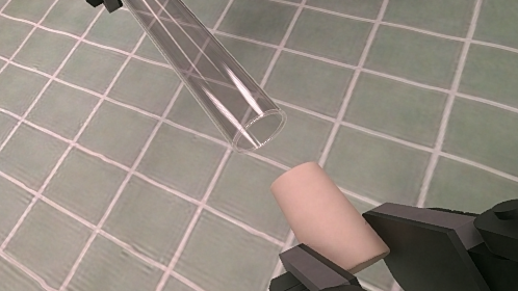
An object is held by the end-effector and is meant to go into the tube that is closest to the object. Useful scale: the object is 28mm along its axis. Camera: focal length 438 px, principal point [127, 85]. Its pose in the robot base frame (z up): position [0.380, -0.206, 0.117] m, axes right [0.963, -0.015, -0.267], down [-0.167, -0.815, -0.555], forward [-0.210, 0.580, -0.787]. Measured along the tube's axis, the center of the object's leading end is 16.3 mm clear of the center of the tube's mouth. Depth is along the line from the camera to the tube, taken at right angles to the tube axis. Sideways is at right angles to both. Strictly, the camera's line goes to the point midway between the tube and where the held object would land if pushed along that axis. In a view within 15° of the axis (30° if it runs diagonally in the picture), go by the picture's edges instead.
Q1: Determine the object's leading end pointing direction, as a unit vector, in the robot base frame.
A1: [-0.34, 0.94, 0.04]
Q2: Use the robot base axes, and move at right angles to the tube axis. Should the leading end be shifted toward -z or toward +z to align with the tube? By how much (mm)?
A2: 0 mm
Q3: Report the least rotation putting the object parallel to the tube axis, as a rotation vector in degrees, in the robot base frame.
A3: [-3, -1, 5]
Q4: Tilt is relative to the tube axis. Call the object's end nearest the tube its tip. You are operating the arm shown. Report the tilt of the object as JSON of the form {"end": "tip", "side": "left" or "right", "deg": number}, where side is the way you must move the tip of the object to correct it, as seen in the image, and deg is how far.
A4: {"end": "tip", "side": "left", "deg": 5}
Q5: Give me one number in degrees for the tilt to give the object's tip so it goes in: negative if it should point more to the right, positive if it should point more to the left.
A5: +5°
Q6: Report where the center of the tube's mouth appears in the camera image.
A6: [260, 133]
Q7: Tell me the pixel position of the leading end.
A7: [293, 176]
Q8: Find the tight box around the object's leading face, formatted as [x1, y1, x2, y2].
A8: [269, 160, 317, 190]
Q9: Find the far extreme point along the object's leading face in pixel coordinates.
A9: [298, 181]
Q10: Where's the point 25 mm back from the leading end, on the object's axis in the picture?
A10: [349, 259]
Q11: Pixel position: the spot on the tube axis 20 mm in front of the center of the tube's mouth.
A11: [303, 185]
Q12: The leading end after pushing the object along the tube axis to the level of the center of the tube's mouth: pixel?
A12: [259, 134]
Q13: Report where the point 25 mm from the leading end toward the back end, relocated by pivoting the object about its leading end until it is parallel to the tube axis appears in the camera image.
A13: [357, 253]
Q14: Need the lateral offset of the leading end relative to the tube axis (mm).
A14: 1 mm
